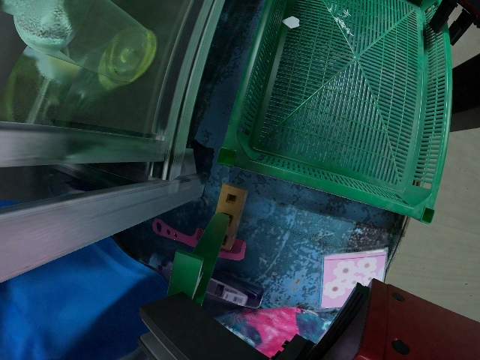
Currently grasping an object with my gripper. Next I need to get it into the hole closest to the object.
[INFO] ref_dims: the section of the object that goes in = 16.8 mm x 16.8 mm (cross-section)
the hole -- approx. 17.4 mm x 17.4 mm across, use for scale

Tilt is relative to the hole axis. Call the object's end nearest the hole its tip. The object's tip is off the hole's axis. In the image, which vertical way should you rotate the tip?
Down
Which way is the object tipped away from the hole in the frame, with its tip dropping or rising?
rising
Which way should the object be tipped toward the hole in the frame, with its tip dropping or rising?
dropping
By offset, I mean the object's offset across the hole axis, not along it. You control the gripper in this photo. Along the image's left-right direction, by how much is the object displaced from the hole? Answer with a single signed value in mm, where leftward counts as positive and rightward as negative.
+3.7 mm
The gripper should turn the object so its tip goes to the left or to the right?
So the tip goes to the right.
